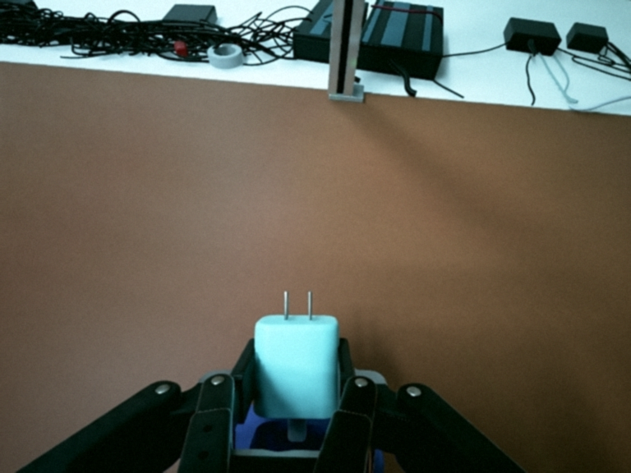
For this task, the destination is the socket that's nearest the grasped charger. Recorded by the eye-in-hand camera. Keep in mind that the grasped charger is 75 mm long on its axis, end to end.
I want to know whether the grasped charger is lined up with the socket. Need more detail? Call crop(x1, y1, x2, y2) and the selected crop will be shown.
crop(180, 193, 460, 473)
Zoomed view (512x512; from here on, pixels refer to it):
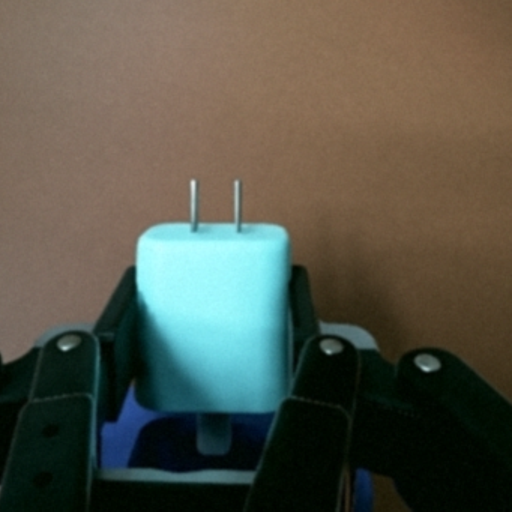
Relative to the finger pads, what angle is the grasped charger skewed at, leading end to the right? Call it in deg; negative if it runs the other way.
0
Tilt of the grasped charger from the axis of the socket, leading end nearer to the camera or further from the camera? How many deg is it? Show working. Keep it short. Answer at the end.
Leading end at (213, 451)
50 mm back along its center line: (215, 265)
If it were straight, that would be at (229, 268)
The difference has a component of 2.3 px further from the camera
At about 1.04 px/mm, that's 2.3 / 1.04 = 2.2 mm
Its back end leans asin(2.2 / 50) = 3° that way, so its leading end points nearer to the camera
Answer: 3° nearer
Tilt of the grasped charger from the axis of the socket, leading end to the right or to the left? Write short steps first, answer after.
Leading end at (213, 451)
50 mm back along its center line: (215, 265)
If it were straight, that would be at (229, 268)
The difference has a component of 13.9 px to the left
At about 3.49 px/mm, that's 13.9 / 3.49 = 4.0 mm
Its back end leans asin(4.0 / 50) = 5° that way, so its leading end points to the right
Answer: Right
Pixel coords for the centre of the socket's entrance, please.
(212, 454)
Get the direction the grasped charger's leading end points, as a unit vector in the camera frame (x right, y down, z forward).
[-0.01, 0.99, -0.11]
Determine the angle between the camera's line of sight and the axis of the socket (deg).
58
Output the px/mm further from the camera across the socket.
2.4
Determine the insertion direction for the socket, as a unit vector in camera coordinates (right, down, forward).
[-0.09, 0.99, -0.06]
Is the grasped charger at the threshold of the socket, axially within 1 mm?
Yes
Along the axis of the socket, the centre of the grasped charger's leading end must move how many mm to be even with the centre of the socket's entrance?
0.5 mm
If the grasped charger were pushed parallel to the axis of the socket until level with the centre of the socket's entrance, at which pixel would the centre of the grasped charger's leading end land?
(213, 453)
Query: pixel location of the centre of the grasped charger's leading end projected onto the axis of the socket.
(212, 452)
